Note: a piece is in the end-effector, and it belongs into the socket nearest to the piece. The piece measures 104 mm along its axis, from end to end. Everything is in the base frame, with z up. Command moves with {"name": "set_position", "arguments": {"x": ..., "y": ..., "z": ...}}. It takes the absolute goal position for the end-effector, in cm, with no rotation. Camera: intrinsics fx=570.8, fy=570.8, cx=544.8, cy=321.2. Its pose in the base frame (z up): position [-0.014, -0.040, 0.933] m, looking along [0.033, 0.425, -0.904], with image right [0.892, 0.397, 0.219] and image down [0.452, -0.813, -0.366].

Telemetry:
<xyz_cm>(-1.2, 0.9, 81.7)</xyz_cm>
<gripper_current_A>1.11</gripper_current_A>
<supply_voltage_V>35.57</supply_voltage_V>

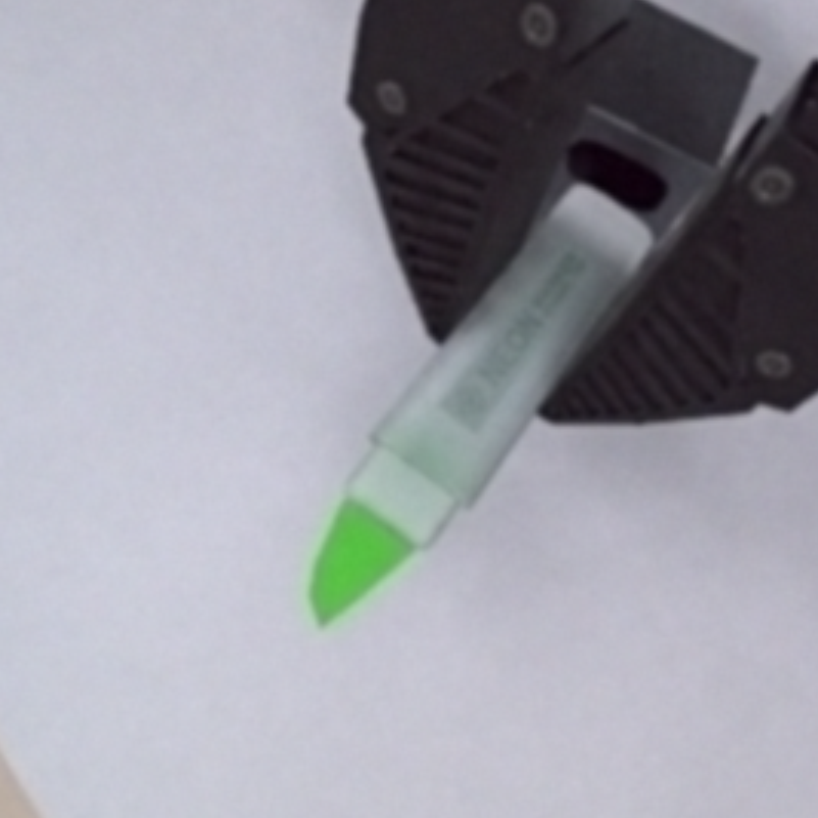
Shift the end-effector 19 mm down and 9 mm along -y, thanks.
{"name": "set_position", "arguments": {"x": -1.2, "y": 0.0, "z": 79.8}}
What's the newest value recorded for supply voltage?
35.57 V
